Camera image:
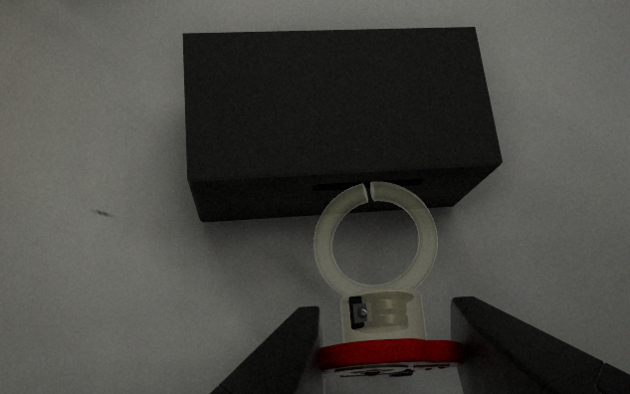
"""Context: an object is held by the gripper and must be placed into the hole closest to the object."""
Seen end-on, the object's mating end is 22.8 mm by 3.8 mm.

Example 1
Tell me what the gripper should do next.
Swing the object's back end 4° to the far side, pivoting on its leading end. Turn it 23° clockwise, as seen from its back end. Shift the object 9.8 mm to the far side. Then push it straight in.

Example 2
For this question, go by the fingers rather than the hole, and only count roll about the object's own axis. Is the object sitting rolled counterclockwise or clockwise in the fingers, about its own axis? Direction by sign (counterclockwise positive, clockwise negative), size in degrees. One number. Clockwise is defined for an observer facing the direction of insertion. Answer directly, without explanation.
14

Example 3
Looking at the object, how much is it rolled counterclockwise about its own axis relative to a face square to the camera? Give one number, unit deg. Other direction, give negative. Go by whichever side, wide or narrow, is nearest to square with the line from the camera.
10

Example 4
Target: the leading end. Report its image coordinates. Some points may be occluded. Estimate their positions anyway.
[368, 184]

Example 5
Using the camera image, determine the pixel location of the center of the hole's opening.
[368, 184]

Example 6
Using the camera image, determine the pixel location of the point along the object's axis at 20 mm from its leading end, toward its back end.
[379, 287]

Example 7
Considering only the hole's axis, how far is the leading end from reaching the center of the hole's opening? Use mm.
3.1 mm

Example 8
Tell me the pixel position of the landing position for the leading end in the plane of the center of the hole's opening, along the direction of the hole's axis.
[366, 169]

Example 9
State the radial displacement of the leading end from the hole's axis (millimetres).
9.8
